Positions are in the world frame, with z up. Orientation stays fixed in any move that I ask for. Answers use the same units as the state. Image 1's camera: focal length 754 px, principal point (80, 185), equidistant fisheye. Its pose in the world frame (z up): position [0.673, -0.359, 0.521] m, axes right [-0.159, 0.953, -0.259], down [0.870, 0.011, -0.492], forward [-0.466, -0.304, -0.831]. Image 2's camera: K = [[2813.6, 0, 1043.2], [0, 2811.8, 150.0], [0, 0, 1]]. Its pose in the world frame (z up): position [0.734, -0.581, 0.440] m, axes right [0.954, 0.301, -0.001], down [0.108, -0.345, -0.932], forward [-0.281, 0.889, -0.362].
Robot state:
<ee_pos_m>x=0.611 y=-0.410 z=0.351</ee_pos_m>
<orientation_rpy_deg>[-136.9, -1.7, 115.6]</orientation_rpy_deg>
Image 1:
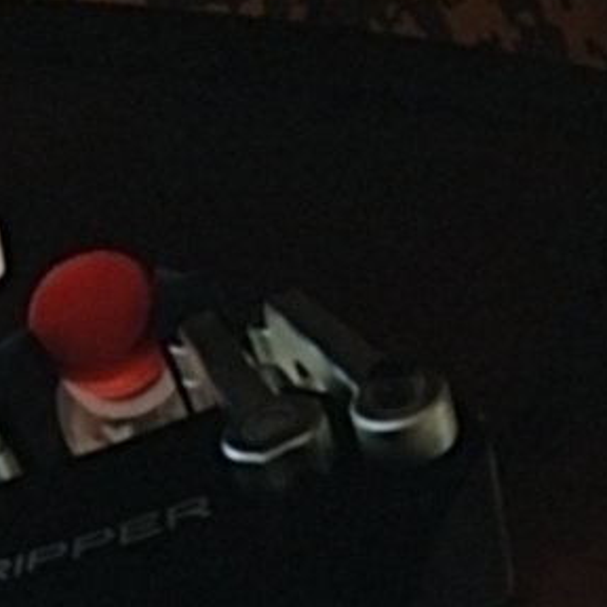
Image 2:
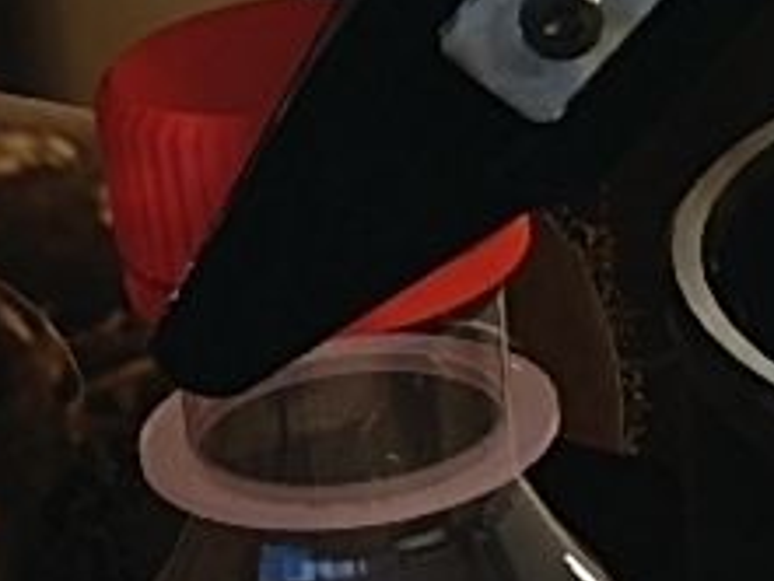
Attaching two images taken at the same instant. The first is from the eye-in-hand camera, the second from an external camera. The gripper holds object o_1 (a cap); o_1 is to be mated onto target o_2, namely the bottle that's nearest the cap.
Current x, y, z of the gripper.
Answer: x=0.611 y=-0.410 z=0.351
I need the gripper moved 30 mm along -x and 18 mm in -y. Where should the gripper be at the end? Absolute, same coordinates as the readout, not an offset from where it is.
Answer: x=0.581 y=-0.428 z=0.351
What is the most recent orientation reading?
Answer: [-136.9, -1.7, 115.6]
